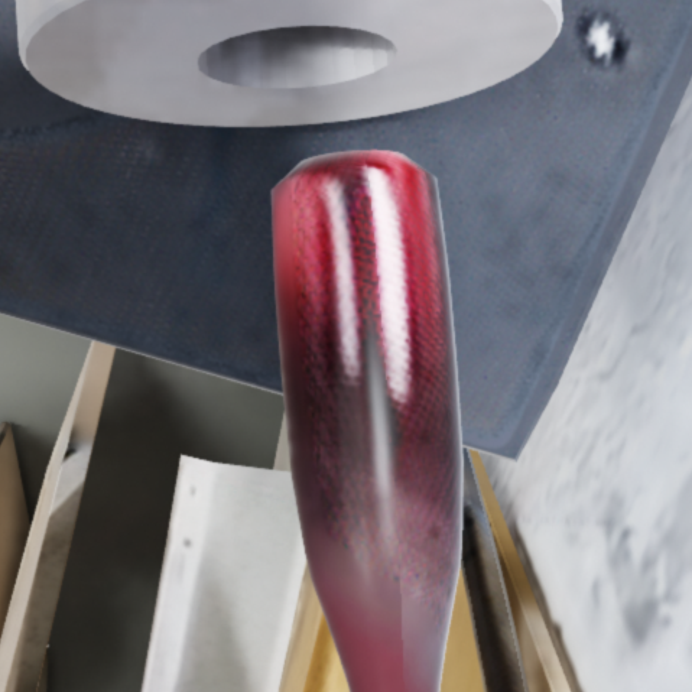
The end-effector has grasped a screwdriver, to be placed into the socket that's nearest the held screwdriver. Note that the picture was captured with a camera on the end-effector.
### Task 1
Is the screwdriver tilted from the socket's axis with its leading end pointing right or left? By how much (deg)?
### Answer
right, 0.5 deg

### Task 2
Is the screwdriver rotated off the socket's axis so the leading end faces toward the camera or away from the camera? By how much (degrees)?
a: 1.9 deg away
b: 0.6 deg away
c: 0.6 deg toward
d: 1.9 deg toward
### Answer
d

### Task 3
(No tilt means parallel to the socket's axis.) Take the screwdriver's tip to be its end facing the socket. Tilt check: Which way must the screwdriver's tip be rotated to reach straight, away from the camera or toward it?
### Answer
The tip must be rotated 1.9° away from the camera.

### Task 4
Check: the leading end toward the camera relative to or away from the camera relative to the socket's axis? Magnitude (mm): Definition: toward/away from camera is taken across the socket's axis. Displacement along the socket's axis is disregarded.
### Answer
away, 5.1 mm

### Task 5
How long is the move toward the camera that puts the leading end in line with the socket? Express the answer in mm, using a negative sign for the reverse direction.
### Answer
5.1
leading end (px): (352, 161)
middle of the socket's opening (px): (297, 59)
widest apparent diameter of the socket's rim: 201 px
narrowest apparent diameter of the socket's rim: 62 px
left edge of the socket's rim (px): (196, 66)
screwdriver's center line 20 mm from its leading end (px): (368, 363)
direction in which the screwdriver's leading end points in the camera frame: [-0.08, -1.00, 0.05]
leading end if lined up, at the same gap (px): (305, 152)
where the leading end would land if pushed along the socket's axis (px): (344, 72)
